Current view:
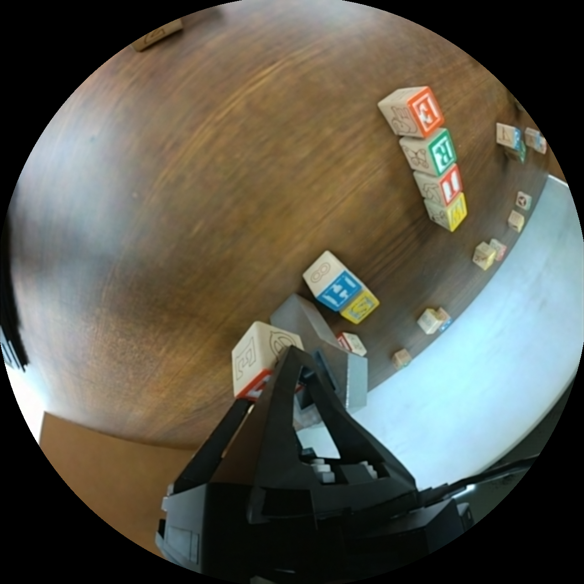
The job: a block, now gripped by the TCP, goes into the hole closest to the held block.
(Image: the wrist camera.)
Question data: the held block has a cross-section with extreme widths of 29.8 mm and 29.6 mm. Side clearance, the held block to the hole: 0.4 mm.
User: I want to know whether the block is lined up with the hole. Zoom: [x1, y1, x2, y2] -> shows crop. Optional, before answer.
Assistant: [170, 290, 360, 480]
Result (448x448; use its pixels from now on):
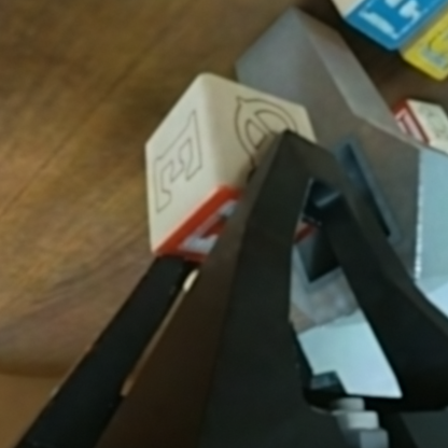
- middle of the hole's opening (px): (329, 214)
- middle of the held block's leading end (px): (285, 189)
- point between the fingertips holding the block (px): (258, 186)
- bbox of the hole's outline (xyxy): [279, 142, 391, 284]
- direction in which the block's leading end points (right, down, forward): [0.78, 0.38, 0.50]
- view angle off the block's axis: 53.0 degrees
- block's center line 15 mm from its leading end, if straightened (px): (238, 179)
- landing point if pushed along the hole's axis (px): (346, 200)

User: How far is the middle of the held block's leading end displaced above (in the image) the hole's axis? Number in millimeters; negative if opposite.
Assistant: 4.7

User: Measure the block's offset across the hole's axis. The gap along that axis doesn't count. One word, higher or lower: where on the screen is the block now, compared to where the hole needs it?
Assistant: higher

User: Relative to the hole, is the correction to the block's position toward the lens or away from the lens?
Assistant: Away from the lens

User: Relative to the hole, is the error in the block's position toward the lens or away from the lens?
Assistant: Toward the lens

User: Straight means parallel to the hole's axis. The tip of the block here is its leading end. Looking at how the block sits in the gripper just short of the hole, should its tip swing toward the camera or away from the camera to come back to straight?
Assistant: Its tip should swing 7.7° away from the camera.

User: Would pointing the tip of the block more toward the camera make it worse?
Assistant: Yes
